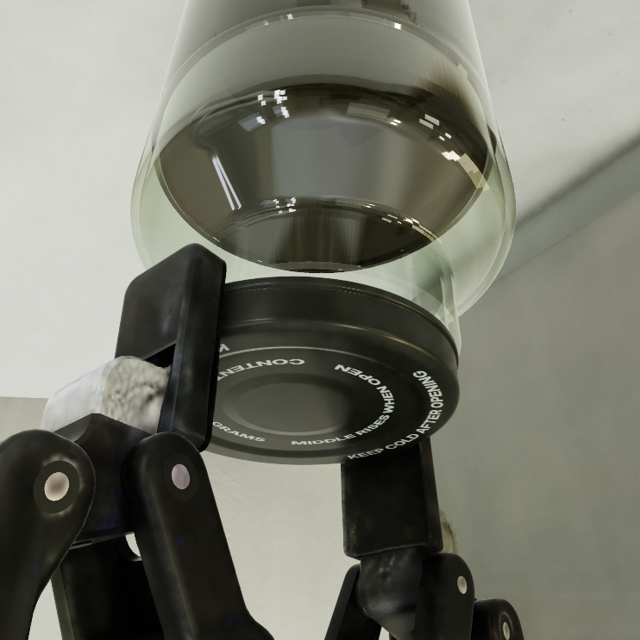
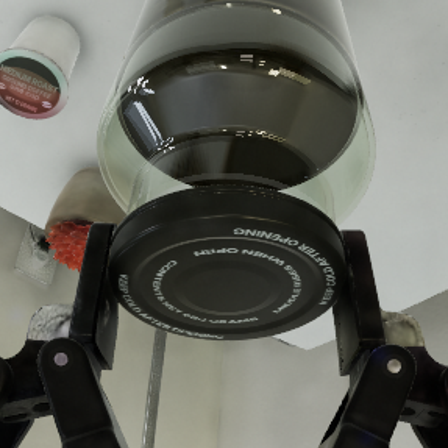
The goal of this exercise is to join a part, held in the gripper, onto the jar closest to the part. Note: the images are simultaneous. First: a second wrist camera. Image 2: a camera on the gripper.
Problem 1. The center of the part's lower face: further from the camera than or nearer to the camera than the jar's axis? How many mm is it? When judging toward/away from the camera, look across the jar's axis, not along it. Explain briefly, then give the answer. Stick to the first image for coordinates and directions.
The first image: leading end at [293, 367], jar at [313, 352]
The second image: leading end at [227, 262], jar at [229, 246]
Let g be the gap along the axis, d the offset away from the first image's camera, and s the offset to the right in the first image
s ≈ -4.0 mm
In the first image it looks 3.3 mm out along the axis: 0.85 g + 0.53 d + 0.01 s = 3.3
In the second image it looks -0.4 mm across the axis (right is positive): 0.76 d + 0.65 s = -0.4
Solving: g = 2.1 mm, d = 2.9 mm
Answer: Further, 2.9 mm

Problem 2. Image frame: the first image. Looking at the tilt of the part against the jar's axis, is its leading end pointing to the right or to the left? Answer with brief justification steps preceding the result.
Leading end at [293, 367]
10 mm back along its center line: [293, 410]
If it were straight, that would be at [291, 409]
The difference has a component of 1.7 px to the right
At about 4.88 px/mm, that's 1.7 / 4.88 = 0.3 mm
Its rear end leans asin(0.3 / 10) = 2° that way, so its leading end points to the left
Answer: Left

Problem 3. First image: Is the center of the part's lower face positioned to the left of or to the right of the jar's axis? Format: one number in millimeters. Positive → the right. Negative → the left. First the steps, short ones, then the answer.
Leading end at [293, 367], jar at [313, 352]
Gap along the axis ≈ 2.2 mm
Pushed straight on, it lands at [294, 359]
Its miss has a component of 18.7 px to the left
Scale that way ≈ 4.68 px/mm
Offset = 18.7 / 4.68 = 4.0 mm
Answer: -4.0

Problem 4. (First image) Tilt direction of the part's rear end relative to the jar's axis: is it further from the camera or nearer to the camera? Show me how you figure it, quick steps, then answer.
If it were straight, the part would be seen about 59° from end-on
It's seen about 62° from end-on
Its rear end leans 62 - 59 = 3° further from the camera, so its leading end points nearer to the camera
Answer: Further

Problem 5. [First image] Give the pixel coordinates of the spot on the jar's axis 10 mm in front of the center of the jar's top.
[312, 394]

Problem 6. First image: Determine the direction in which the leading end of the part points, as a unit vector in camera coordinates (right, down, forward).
[0.05, -0.82, 0.57]

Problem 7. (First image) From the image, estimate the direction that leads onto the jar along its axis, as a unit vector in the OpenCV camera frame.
[0.09, -0.79, 0.60]

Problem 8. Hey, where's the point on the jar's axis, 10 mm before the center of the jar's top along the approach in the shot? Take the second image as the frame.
[227, 276]

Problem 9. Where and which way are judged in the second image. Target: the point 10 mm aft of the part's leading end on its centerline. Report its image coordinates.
[227, 292]

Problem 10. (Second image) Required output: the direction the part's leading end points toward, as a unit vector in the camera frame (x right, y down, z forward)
[0.01, -0.73, 0.68]

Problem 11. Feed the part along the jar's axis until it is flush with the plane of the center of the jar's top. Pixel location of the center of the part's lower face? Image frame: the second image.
[227, 256]
